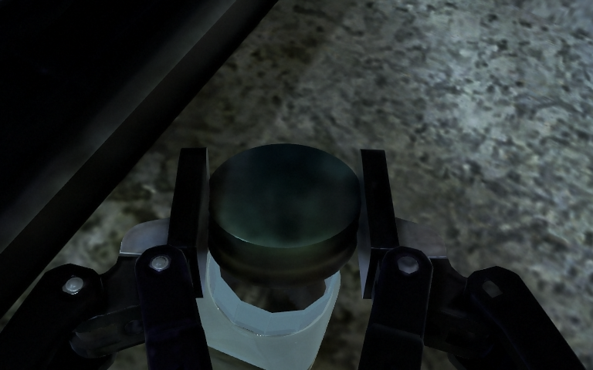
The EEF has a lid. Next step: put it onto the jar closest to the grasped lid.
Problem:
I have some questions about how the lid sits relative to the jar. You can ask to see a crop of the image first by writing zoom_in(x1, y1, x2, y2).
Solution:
zoom_in(170, 130, 410, 370)
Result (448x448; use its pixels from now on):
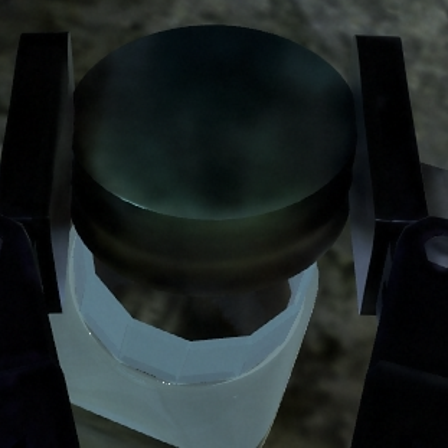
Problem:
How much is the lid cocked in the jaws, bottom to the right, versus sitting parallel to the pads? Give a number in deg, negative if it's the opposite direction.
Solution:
0
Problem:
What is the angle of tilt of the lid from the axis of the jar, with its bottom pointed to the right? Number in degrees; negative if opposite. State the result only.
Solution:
12
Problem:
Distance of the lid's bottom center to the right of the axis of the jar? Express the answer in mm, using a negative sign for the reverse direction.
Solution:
-0.9
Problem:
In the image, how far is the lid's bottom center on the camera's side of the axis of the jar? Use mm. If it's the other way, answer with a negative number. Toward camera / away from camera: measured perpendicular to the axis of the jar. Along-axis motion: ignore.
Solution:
-2.9
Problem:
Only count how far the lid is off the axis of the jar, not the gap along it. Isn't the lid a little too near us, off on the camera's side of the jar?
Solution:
No
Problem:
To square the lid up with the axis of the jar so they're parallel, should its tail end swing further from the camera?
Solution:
no
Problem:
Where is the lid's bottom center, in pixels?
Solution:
(210,187)
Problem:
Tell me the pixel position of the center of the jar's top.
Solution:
(199,239)
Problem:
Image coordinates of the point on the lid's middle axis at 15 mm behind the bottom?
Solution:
(211,114)
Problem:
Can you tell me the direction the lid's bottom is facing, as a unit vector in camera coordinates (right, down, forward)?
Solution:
[-0.02, 0.76, 0.64]
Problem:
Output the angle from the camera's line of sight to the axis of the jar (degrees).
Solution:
33°
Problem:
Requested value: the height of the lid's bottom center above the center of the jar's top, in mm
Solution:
10.8 mm
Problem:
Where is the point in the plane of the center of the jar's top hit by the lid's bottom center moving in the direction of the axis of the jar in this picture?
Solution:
(198,223)
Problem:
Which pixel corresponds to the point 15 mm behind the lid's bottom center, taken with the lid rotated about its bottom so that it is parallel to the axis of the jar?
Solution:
(228,130)
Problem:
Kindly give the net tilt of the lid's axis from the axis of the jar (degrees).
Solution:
15°
